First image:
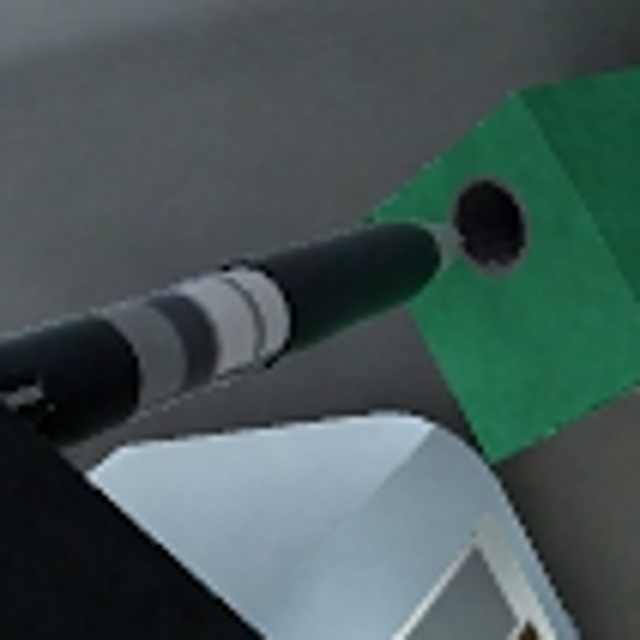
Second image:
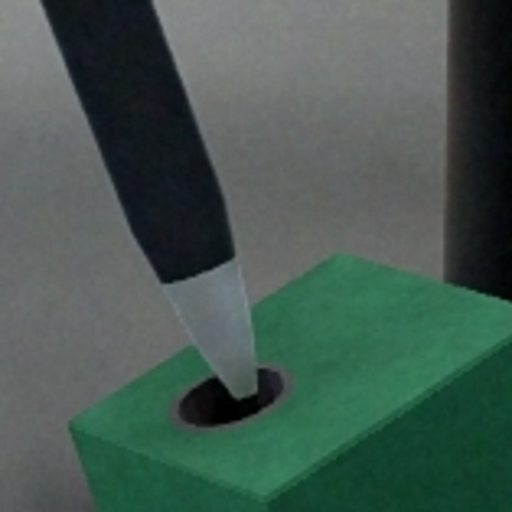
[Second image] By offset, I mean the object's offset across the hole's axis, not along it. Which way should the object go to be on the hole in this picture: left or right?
left
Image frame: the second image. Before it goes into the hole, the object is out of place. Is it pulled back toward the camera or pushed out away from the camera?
Pulled back
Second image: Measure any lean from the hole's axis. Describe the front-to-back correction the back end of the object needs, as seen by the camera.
Leaning toward the camera
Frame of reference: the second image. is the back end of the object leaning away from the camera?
yes
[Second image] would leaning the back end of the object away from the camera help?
no
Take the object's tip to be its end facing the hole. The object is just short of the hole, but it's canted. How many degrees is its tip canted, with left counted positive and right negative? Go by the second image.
-3°
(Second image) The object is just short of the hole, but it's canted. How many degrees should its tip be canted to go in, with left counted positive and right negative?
+3°
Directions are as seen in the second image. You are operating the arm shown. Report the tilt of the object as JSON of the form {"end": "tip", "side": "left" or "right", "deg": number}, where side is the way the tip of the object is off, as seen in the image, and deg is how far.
{"end": "tip", "side": "right", "deg": 3}
